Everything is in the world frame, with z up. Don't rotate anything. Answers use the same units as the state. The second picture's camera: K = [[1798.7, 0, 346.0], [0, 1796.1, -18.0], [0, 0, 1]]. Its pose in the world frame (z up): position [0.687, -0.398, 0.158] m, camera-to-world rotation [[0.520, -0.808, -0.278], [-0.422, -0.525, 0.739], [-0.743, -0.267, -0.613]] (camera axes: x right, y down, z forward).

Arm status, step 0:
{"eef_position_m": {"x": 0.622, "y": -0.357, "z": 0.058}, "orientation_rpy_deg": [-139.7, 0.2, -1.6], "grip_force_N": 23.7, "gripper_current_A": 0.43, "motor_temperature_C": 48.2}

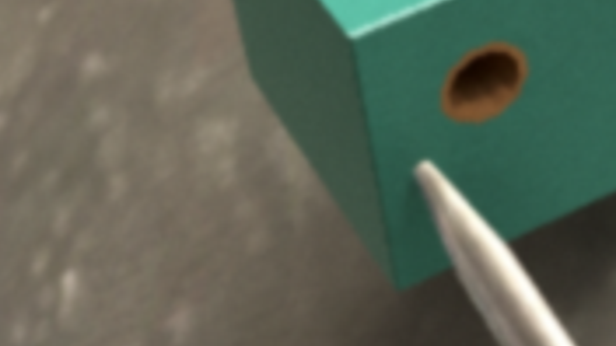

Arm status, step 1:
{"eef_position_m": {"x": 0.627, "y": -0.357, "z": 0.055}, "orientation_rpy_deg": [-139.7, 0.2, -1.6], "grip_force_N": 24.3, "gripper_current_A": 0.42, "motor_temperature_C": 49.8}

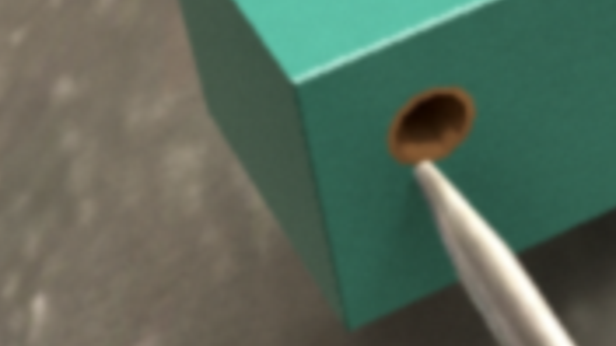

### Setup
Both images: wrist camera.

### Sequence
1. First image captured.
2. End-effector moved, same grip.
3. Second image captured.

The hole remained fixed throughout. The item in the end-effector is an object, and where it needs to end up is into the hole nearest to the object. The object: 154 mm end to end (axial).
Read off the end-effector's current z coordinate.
0.055 m
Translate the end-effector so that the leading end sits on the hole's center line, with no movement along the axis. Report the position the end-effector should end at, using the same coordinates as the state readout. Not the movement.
{"x": 0.631, "y": -0.357, "z": 0.057}
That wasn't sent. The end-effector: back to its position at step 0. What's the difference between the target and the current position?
{"x": -0.005, "y": 0.000, "z": 0.003}
